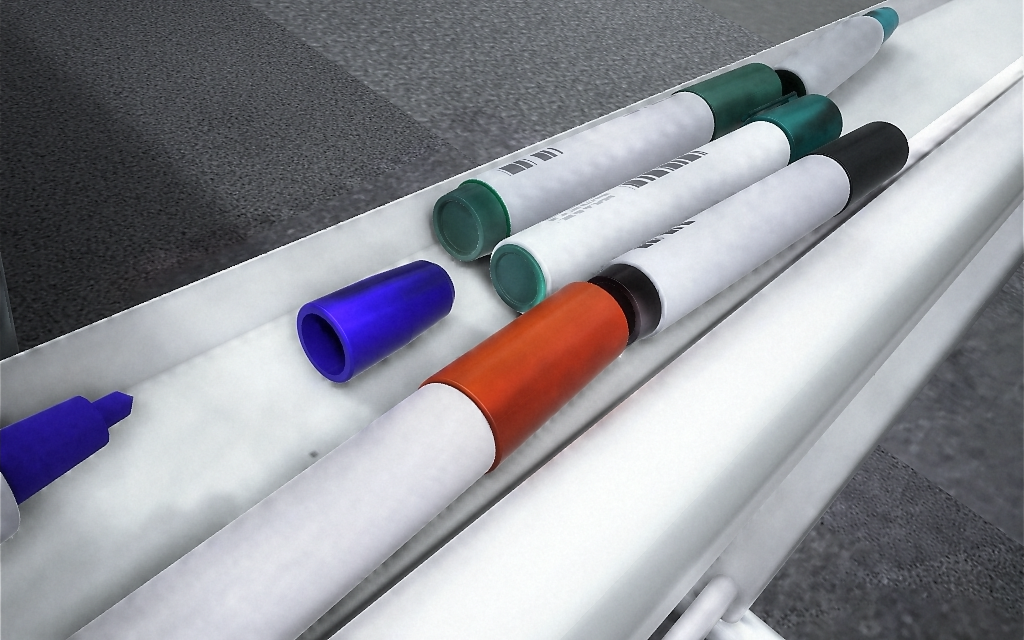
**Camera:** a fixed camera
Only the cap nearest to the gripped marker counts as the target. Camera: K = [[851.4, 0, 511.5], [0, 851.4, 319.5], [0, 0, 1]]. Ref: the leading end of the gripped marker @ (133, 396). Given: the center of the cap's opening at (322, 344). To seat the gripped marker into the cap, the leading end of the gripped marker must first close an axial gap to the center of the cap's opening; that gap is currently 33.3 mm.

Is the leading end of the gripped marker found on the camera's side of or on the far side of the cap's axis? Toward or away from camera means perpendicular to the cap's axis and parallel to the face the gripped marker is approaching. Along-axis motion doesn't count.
Camera's side
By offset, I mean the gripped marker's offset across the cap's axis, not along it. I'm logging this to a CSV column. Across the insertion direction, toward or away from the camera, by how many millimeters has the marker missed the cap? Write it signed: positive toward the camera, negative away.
4.0
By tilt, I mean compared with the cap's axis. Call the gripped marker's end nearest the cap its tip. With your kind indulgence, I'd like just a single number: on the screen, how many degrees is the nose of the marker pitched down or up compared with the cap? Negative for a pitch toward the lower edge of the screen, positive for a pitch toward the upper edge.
+4°
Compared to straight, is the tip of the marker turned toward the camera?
No
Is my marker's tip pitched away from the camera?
Yes.
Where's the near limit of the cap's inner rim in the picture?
(338, 337)
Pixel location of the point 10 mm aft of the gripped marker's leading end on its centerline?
(70, 431)
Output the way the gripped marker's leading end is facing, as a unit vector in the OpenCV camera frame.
[0.53, -0.41, 0.74]
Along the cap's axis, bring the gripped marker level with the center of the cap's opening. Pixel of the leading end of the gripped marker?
(317, 308)
